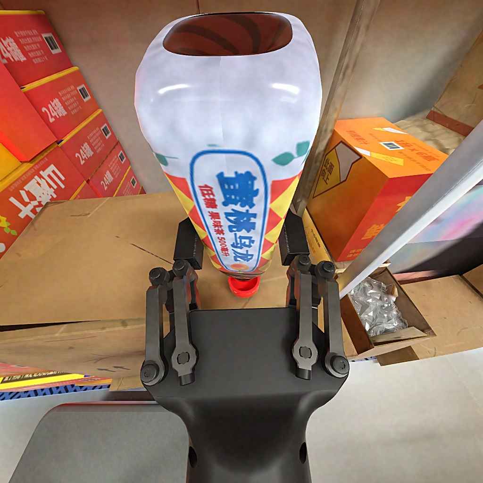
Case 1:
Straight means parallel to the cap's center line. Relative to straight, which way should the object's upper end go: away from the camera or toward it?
Its upper end should go away from the camera.
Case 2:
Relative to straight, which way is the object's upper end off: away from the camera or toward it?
Its upper end is off toward the camera.
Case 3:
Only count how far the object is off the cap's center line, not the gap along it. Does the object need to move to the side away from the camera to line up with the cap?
No
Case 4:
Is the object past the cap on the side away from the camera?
Yes
